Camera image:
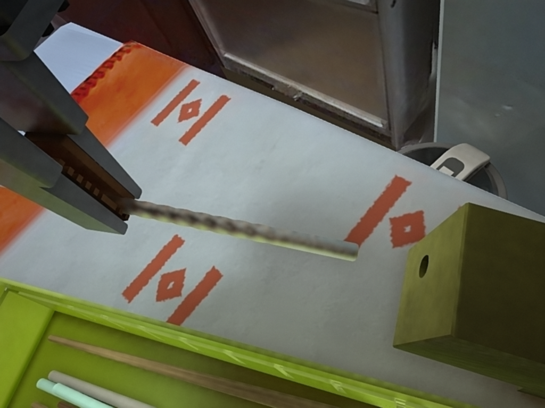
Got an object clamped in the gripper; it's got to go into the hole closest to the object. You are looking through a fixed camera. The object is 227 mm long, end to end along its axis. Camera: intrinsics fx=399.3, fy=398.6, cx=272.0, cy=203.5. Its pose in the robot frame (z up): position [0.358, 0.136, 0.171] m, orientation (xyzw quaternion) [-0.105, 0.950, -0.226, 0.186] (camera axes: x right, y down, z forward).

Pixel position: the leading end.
(357, 253)

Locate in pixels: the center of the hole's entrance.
(423, 266)

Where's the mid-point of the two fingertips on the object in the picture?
(114, 209)

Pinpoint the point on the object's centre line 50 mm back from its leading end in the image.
(206, 221)

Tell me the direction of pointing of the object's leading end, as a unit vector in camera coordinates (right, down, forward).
[0.97, 0.19, -0.12]

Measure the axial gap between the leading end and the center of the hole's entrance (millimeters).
20.3 mm

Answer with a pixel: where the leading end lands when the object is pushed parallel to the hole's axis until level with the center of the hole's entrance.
(420, 271)

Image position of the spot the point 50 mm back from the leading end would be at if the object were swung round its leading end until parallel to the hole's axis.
(208, 209)

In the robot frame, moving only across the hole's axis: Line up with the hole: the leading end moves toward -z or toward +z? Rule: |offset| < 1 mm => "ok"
+z

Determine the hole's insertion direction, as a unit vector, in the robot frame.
[-0.94, 0.00, -0.35]

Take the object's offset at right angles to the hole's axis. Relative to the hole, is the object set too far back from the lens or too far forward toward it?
Too far back from the lens, 1.5 mm.

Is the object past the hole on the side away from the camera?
Yes

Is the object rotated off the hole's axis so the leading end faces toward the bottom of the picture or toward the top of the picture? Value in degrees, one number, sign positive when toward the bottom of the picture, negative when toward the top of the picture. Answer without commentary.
-5

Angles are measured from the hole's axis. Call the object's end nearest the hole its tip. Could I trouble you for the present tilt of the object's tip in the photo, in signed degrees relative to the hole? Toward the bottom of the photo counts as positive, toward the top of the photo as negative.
-5°

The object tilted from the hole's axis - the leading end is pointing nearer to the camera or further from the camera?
Nearer

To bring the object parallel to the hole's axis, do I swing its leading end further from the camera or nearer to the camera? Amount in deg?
Further, 2°

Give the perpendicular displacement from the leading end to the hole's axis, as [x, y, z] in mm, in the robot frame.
[-0.7, -1.2, 1.9]
